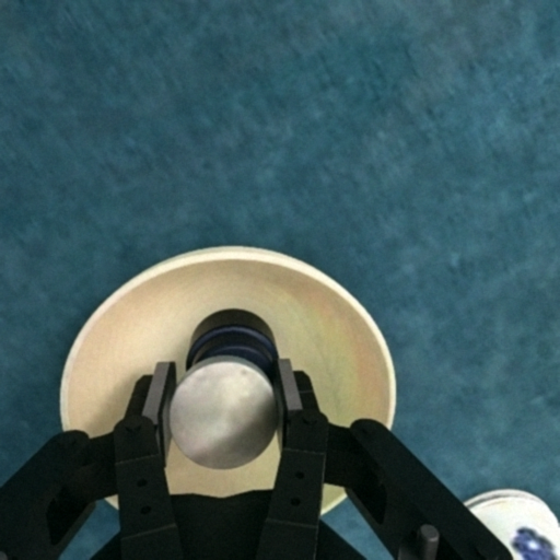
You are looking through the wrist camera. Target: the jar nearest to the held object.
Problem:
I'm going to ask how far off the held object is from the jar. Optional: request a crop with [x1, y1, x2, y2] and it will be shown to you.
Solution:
[140, 350, 320, 530]
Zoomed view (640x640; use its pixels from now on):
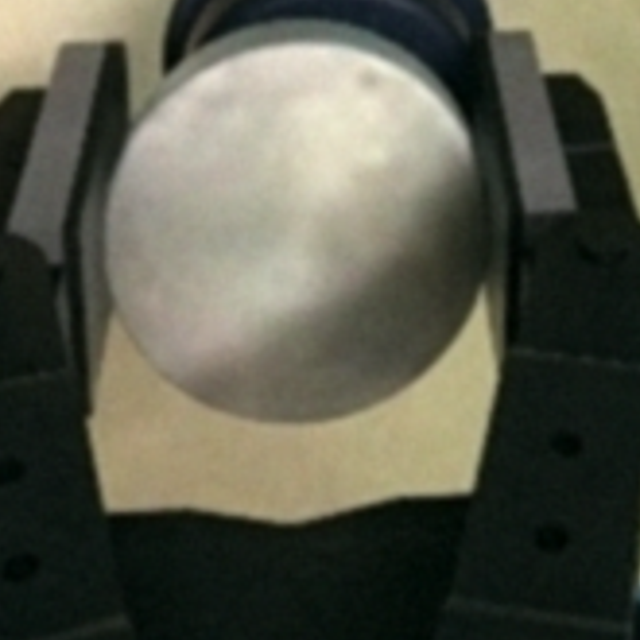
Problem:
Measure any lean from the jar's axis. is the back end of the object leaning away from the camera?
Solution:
no
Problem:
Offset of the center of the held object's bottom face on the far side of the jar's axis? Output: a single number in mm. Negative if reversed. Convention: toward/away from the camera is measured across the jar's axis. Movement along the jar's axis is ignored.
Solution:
5
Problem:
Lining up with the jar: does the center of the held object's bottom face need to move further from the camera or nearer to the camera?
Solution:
Nearer
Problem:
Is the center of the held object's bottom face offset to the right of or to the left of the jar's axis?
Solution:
Left
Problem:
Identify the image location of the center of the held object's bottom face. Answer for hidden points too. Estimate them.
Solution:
[299, 198]
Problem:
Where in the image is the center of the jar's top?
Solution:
[331, 118]
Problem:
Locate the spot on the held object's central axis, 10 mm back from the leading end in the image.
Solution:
[298, 228]
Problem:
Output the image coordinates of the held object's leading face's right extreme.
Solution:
[481, 195]
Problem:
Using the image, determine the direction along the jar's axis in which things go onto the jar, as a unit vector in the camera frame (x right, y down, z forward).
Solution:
[-0.10, -0.32, 0.94]
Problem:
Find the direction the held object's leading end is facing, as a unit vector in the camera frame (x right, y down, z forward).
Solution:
[-0.10, -0.05, 0.99]
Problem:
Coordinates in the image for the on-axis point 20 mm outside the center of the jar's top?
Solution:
[331, 220]
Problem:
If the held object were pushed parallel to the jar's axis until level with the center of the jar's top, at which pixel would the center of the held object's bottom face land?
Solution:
[300, 161]
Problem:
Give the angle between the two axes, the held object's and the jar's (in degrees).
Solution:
16°
